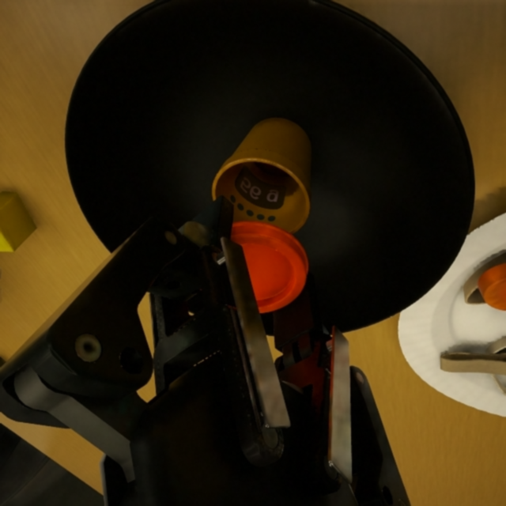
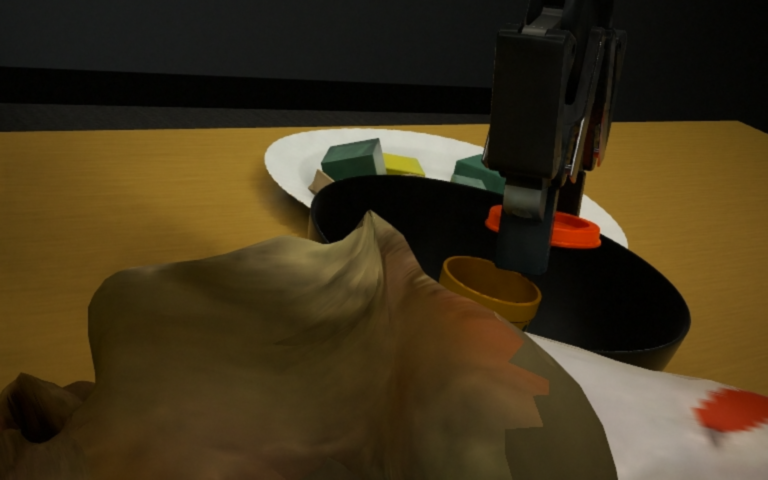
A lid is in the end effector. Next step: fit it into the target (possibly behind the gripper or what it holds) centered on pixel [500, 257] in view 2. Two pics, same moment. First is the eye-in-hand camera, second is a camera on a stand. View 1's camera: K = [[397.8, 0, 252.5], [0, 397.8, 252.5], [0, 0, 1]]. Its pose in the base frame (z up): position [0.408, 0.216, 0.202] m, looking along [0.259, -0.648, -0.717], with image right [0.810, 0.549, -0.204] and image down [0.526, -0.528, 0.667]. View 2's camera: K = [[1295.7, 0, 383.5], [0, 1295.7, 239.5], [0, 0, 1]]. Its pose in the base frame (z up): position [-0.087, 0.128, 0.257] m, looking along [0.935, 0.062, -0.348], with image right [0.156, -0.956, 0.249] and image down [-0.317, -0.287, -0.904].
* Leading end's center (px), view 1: [250, 266]
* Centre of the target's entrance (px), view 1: [254, 217]
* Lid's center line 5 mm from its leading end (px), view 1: [250, 274]
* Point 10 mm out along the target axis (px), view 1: [249, 231]
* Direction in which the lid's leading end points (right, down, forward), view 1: [0.01, -0.69, 0.73]
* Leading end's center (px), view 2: [542, 235]
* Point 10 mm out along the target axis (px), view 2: [507, 236]
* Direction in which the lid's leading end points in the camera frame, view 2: [-0.17, 0.97, 0.18]
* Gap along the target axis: 12.0 mm
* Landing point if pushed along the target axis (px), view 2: [535, 259]
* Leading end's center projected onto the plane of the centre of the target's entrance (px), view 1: [255, 248]

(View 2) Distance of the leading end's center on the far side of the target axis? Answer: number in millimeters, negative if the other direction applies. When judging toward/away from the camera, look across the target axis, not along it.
11.3

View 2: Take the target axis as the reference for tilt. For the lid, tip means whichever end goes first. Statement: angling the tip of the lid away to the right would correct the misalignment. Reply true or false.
false

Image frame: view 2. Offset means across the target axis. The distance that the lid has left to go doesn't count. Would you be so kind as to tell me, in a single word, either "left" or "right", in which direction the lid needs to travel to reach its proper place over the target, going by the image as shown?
left

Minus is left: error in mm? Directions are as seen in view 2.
14.5 mm

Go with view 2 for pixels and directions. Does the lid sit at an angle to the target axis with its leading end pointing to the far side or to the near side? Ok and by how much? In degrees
9° to the near side

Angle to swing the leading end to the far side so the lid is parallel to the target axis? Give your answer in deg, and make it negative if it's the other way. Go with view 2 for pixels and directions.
9
